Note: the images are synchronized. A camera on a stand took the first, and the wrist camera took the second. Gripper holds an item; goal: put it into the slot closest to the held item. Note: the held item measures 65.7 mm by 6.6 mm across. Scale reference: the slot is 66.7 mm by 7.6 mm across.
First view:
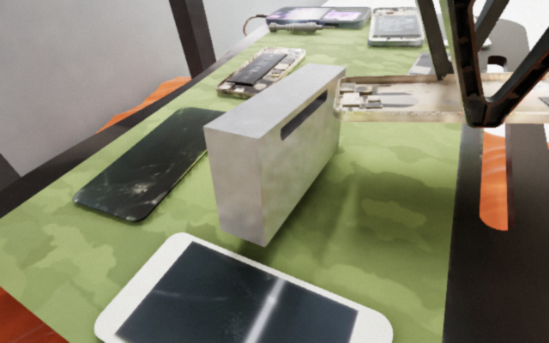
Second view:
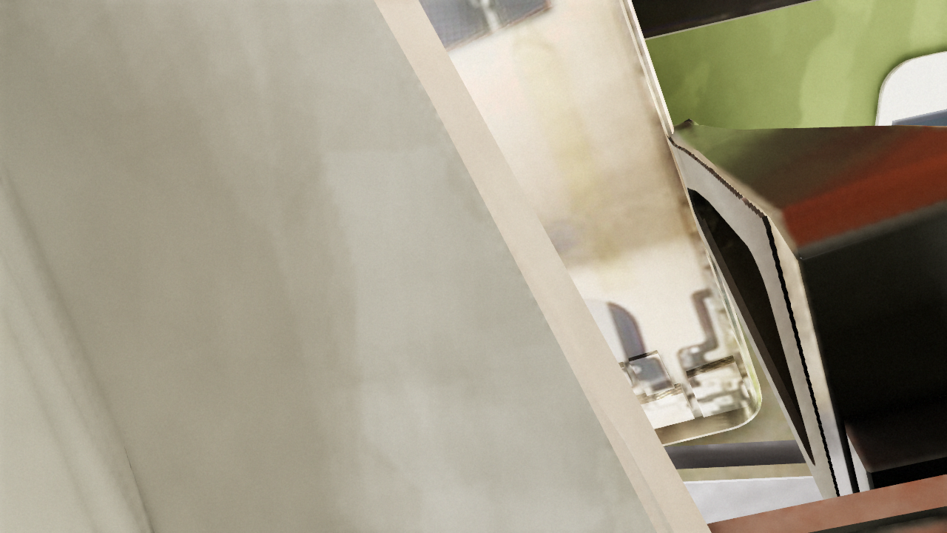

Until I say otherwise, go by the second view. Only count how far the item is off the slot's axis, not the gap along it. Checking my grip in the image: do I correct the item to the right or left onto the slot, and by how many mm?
Right, 27 mm

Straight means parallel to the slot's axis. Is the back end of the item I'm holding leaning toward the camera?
Yes.

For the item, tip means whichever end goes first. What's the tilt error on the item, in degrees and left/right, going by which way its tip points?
14° right
